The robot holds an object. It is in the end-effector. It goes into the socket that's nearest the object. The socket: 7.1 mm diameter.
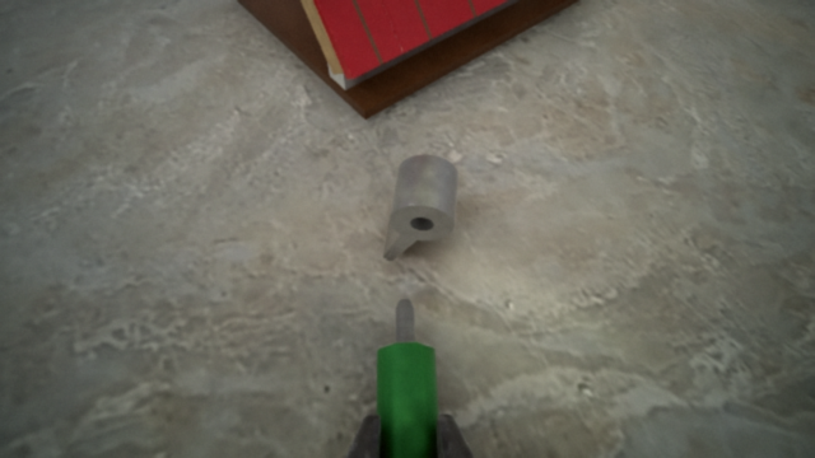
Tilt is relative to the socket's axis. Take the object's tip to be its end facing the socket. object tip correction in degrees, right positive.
8
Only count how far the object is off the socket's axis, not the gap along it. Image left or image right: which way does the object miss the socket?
Image left
